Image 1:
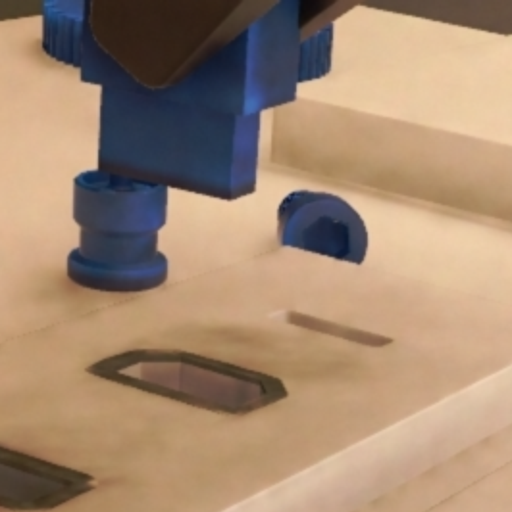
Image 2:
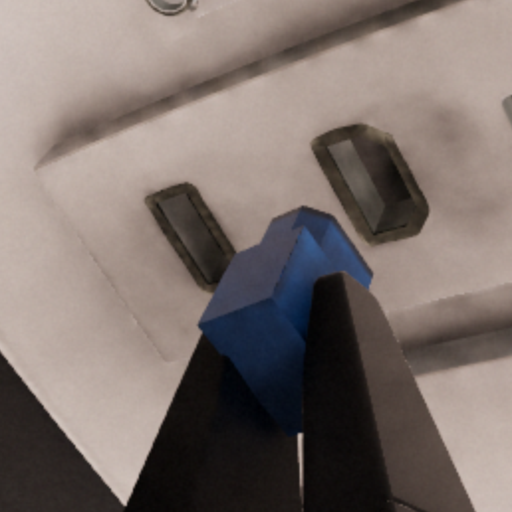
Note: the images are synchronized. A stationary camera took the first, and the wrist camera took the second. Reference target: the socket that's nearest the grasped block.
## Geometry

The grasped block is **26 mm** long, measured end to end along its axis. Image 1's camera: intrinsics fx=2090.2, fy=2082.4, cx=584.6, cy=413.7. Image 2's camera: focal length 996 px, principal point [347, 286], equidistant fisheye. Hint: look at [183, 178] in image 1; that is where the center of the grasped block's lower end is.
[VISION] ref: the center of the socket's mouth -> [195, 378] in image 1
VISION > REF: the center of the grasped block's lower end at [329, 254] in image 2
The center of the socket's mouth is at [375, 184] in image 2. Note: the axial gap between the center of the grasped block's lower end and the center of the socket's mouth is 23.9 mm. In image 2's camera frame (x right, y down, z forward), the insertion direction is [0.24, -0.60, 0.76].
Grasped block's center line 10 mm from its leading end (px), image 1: [188, 93]
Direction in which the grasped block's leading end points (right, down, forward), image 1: [-0.12, 0.93, 0.34]
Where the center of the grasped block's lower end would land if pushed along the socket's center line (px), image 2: [366, 171]

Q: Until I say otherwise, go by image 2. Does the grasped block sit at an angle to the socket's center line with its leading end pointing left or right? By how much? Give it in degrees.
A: 1° left
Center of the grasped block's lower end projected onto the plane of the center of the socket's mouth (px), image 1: [174, 372]

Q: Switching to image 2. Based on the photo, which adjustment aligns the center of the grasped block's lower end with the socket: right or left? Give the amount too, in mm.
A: 2.2 mm right

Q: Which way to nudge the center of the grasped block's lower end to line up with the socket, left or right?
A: Right
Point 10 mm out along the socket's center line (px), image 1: [199, 298]

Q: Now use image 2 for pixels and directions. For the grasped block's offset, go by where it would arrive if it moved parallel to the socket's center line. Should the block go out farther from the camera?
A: Yes

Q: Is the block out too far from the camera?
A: No
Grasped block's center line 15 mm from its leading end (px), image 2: [301, 319]
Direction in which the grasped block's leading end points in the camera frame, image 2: [0.23, -0.60, 0.76]
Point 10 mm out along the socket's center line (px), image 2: [361, 217]

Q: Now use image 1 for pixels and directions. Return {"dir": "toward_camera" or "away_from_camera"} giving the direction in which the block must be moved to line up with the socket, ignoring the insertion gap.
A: {"dir": "toward_camera"}

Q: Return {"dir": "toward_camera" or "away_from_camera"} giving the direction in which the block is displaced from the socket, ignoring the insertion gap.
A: {"dir": "away_from_camera"}
